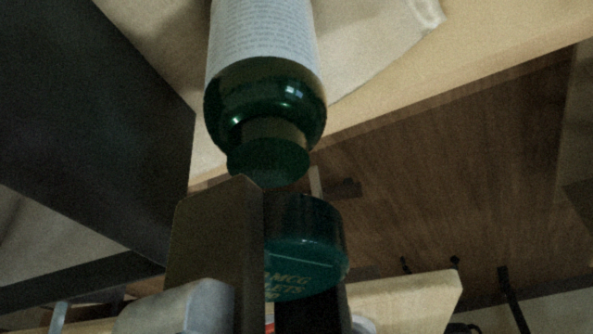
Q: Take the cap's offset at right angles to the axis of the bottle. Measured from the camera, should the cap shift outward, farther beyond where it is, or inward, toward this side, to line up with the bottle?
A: Outward

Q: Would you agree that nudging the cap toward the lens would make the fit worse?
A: Yes

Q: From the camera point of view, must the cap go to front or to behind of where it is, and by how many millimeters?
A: To behind, 14.9 mm
